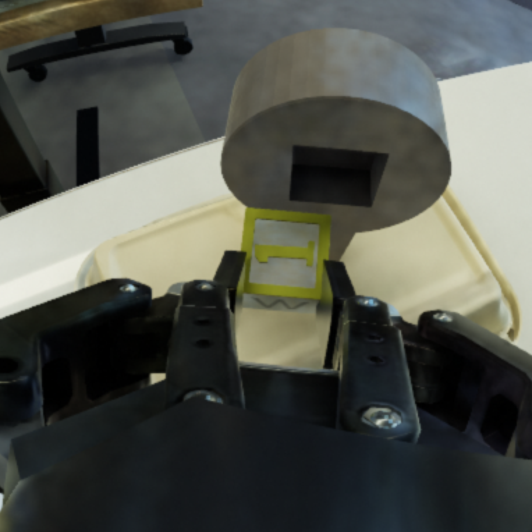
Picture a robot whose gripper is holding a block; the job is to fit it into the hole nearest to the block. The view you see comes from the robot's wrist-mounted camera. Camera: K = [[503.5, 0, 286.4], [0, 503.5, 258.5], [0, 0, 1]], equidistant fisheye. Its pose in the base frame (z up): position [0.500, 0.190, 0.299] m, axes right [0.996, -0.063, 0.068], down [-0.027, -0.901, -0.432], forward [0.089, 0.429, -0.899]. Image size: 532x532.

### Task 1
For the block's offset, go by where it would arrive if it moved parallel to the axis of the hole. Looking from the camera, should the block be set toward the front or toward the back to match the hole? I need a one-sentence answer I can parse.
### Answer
It should be set toward the front.

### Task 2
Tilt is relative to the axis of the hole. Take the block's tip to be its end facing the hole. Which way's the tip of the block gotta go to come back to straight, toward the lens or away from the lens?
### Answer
Away

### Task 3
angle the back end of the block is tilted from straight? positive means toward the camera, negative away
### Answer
-11°

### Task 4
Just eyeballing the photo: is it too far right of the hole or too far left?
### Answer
It's too far left.

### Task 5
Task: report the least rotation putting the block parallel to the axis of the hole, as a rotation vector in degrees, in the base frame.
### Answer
[-11, 1, 0]

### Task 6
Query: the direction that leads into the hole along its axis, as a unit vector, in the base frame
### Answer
[0.13, 0.99, 0.00]

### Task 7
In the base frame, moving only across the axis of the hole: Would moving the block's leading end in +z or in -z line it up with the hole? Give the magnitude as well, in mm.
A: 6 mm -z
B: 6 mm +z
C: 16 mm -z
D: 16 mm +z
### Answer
D
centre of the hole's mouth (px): (335, 178)
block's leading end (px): (286, 225)
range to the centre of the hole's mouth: 17.7 cm
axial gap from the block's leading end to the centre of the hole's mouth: 12 mm
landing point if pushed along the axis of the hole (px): (289, 198)
